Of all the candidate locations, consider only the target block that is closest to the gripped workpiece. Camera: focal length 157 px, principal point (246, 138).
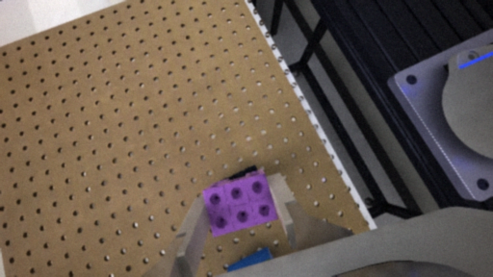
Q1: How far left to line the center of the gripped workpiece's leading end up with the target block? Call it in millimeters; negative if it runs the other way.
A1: 1
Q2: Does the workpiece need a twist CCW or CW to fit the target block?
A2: It needs a 9.6° twist CCW.
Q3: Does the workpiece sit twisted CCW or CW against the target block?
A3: It sits twisted 9.6° CW.
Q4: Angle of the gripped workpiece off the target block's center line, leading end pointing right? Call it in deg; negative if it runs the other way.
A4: 0.9
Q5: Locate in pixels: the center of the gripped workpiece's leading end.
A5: (242, 193)
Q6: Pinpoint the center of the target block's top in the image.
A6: (241, 189)
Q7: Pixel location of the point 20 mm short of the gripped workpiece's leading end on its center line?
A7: (241, 198)
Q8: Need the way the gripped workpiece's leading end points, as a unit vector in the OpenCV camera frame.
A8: [0.04, 0.10, 0.99]
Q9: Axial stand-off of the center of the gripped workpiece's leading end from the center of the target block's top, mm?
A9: Unclear when looking along the axis: about 1 to 22 mm. A look from the side would settle it.
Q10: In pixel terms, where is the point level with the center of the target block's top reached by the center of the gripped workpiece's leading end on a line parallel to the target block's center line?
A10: (242, 191)
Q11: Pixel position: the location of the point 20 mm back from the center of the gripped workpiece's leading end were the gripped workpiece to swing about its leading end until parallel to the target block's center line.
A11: (241, 197)
